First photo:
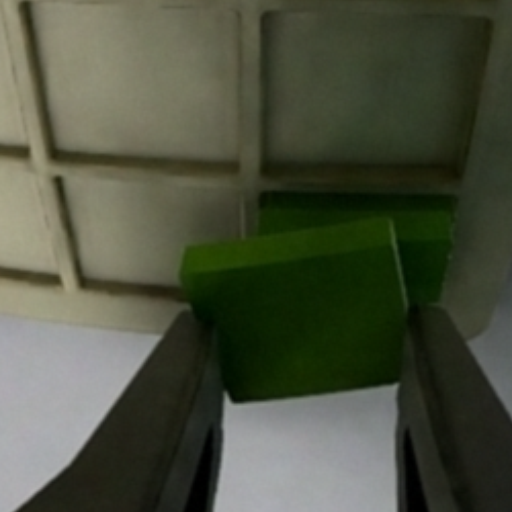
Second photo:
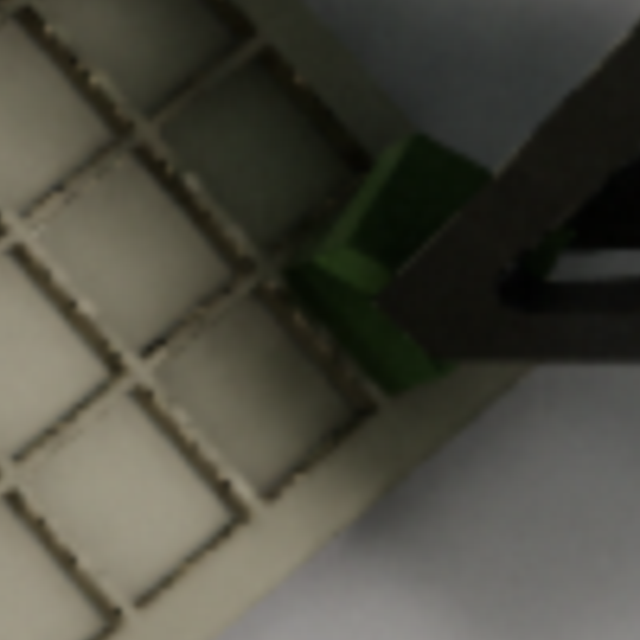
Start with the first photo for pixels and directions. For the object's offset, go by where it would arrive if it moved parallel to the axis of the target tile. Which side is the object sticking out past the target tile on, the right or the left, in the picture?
left
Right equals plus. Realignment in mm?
5.6 mm
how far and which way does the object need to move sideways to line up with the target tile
5.6 mm right
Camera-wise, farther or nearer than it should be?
Nearer
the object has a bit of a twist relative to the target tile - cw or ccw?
ccw
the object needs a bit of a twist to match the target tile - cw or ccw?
cw
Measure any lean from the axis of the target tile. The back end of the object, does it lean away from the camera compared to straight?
No
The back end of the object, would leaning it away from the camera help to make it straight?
Yes
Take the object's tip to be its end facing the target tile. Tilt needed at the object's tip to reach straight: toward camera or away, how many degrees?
Toward, 9°
